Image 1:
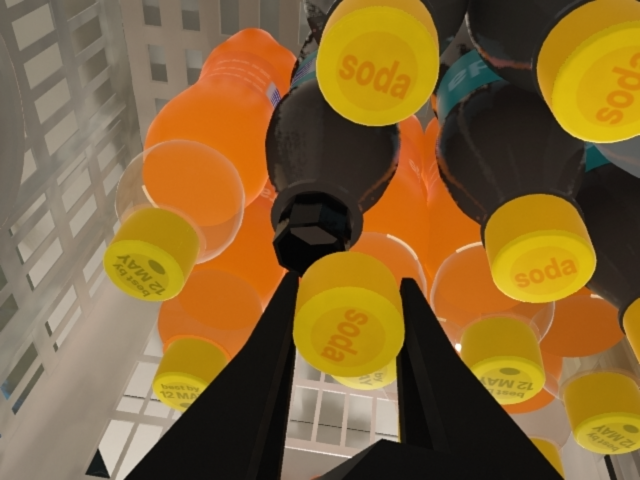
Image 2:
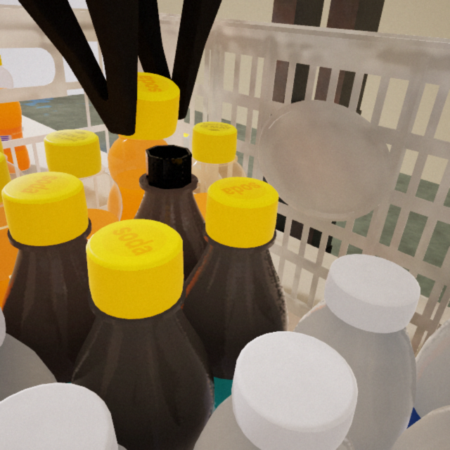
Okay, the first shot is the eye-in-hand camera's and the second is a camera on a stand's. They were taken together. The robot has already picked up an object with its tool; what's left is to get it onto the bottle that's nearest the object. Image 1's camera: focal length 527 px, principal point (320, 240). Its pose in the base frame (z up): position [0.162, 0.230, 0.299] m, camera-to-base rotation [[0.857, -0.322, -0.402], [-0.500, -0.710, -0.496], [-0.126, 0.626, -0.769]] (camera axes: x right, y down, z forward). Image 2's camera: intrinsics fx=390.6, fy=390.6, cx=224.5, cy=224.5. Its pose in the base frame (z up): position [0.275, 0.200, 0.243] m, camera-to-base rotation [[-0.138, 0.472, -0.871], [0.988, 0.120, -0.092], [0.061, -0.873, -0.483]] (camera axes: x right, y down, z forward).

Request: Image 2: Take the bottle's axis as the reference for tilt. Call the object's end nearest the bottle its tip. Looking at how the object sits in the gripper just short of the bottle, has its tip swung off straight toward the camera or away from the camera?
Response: Its tip has swung 12° away from the camera.
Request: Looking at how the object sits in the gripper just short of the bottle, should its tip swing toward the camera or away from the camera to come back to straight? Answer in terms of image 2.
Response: Its tip should swing 12° toward the camera.
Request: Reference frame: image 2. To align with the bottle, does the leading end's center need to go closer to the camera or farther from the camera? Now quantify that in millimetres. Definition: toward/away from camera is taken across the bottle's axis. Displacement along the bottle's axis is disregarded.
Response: Farther, 7.6 mm
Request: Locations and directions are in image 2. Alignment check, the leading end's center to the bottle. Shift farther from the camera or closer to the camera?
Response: Farther
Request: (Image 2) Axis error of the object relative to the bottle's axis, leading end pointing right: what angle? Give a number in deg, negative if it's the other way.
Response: -5
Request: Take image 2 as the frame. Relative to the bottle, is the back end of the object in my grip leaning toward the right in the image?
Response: Yes
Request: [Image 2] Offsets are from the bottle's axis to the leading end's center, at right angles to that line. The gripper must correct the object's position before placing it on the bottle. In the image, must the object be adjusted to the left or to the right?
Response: To the right
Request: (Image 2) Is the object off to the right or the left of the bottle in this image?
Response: The left
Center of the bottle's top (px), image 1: (310, 252)
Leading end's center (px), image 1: (348, 295)
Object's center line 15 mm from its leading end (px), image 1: (348, 327)
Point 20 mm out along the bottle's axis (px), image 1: (299, 299)
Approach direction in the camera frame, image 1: [0.13, -0.63, 0.77]
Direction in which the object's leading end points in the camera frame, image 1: [0.04, -0.45, 0.89]
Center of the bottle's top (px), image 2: (168, 151)
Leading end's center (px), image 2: (145, 124)
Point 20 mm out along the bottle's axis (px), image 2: (168, 110)
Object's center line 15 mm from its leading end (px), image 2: (147, 92)
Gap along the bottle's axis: 15.2 mm
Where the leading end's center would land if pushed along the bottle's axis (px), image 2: (146, 156)
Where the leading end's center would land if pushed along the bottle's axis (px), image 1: (352, 259)
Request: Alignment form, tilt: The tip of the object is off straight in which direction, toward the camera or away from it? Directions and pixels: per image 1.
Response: The tip is off straight by 13° away from the camera.
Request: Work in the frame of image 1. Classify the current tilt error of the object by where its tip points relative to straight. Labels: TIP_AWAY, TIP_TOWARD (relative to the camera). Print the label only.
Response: TIP_AWAY
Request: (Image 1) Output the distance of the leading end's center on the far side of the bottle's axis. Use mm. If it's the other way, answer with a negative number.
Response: 0.1
